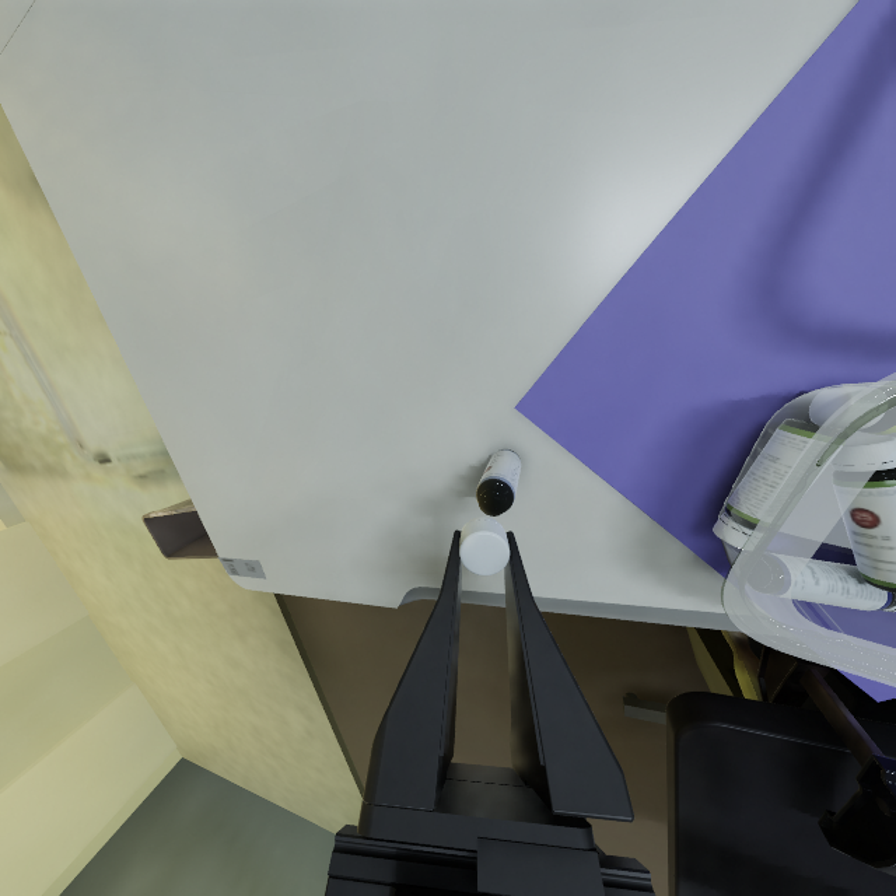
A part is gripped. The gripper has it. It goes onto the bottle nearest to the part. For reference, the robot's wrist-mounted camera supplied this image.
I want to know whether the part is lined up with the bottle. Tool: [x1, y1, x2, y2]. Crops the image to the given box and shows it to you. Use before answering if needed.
[430, 450, 570, 590]
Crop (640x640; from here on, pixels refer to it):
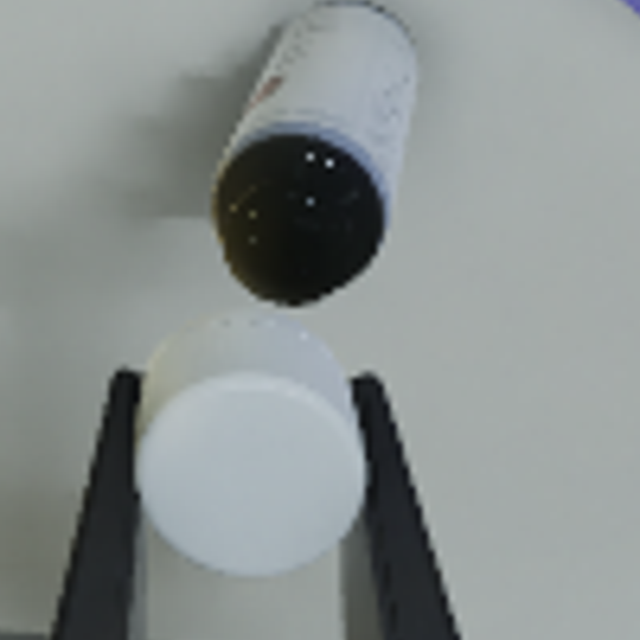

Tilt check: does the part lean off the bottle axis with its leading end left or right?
left

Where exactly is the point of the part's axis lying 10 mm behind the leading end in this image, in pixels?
[248, 459]

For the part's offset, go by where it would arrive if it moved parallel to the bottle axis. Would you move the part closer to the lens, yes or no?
No

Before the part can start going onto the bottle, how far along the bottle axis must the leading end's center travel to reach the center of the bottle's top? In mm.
35 mm

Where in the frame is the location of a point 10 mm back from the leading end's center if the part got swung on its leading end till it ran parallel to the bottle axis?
[223, 465]

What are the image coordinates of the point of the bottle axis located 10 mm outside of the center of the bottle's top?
[270, 292]

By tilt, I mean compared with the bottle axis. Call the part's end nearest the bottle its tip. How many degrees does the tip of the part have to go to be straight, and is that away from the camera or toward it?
9°, toward the camera

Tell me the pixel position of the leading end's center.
[243, 401]

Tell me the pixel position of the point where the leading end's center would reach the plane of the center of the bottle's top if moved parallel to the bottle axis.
[297, 235]

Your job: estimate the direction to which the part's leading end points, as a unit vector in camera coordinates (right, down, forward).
[0.08, -0.23, 0.97]
